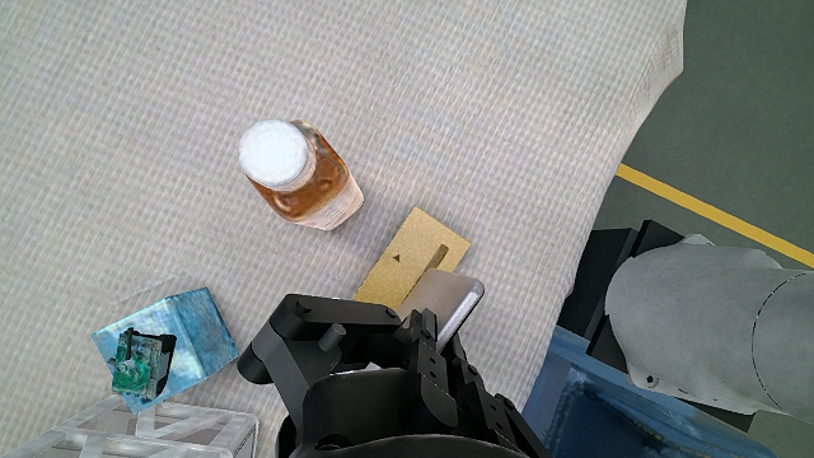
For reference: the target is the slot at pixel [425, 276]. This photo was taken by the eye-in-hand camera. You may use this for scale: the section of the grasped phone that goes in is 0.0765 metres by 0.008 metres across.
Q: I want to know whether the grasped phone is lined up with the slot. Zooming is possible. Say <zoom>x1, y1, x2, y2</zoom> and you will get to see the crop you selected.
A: <zoom>300, 220, 520, 440</zoom>
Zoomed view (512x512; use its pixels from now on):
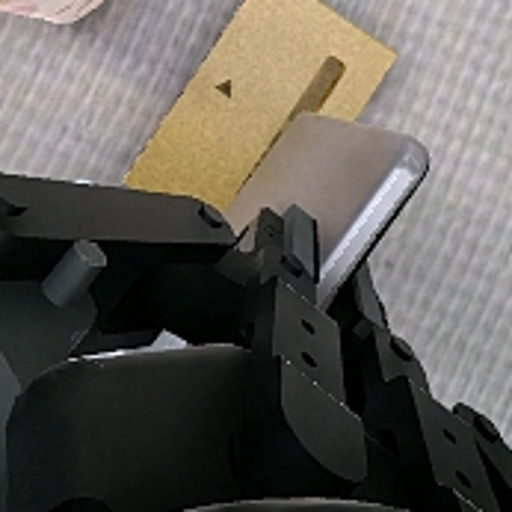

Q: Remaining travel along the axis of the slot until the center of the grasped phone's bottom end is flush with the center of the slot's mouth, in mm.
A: Hard to tell when looking along the axis: roughly 14 to 51 mm. A look from the side would help.

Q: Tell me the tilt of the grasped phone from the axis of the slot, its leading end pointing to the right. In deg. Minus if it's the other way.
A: -1
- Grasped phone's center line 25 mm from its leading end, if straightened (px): x=256, y=199

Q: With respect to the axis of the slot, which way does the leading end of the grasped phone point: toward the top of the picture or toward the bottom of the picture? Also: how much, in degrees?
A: Down, 3 deg

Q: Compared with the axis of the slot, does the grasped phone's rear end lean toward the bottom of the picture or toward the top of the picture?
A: Up

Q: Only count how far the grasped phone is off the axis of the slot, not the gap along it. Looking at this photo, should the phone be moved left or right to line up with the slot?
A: It should be moved right.
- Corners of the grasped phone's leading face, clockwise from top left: x=295, y=116, x=309, y=127, x=209, y=260, x=194, y=249
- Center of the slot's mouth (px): x=291, y=132

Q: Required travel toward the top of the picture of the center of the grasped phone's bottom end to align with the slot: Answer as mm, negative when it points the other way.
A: 19.9
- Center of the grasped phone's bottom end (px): x=252, y=187
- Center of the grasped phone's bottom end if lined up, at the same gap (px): x=298, y=139

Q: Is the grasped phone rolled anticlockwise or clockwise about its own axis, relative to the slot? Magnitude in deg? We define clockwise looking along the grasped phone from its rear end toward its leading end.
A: Clockwise, 4 deg
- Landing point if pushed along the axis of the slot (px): x=248, y=176
